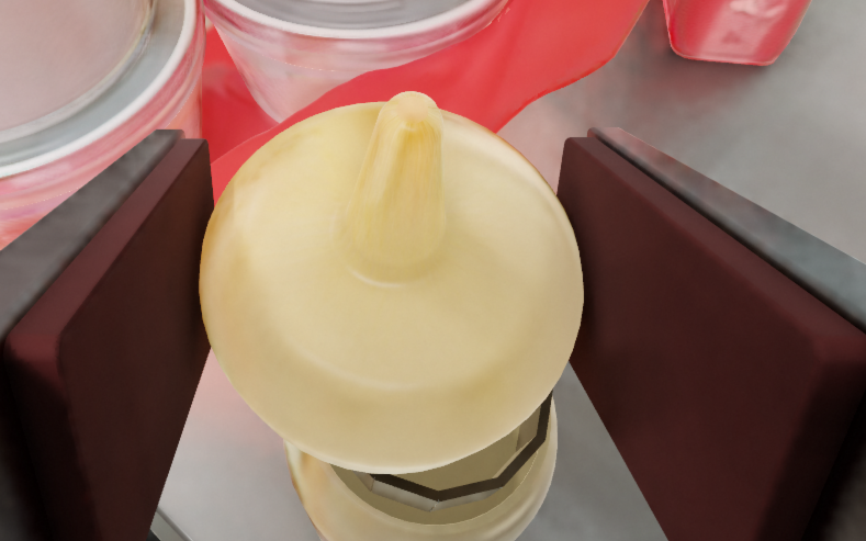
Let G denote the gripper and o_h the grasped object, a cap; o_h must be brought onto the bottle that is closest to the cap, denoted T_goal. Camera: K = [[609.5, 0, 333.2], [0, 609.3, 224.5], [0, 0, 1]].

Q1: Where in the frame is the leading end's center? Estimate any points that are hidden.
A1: (383, 297)
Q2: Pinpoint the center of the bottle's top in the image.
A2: (434, 373)
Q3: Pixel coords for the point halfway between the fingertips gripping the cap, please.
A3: (382, 228)
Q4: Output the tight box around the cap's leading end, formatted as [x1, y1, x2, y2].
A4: [219, 155, 550, 474]
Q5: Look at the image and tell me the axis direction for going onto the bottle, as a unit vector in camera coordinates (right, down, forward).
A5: [0.03, 0.52, 0.86]
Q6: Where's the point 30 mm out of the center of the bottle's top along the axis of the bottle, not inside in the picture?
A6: (465, 292)
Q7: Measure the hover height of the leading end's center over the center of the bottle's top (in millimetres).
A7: 21.9
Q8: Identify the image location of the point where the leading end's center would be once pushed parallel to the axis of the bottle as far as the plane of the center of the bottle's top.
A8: (377, 354)
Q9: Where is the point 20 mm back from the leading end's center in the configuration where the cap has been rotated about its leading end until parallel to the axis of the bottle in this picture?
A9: (391, 214)
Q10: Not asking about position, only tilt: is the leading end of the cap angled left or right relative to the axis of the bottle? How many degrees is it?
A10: 2° left
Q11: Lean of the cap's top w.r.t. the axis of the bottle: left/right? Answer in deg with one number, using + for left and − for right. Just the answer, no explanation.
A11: -2
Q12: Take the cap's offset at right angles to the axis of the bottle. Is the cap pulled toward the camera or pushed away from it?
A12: pushed
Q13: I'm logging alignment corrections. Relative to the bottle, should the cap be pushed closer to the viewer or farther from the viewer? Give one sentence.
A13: It should be pushed closer to the viewer.
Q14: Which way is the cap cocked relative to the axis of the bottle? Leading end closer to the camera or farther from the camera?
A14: farther
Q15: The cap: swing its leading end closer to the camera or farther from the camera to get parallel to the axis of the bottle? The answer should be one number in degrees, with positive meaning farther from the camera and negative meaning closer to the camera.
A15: -6
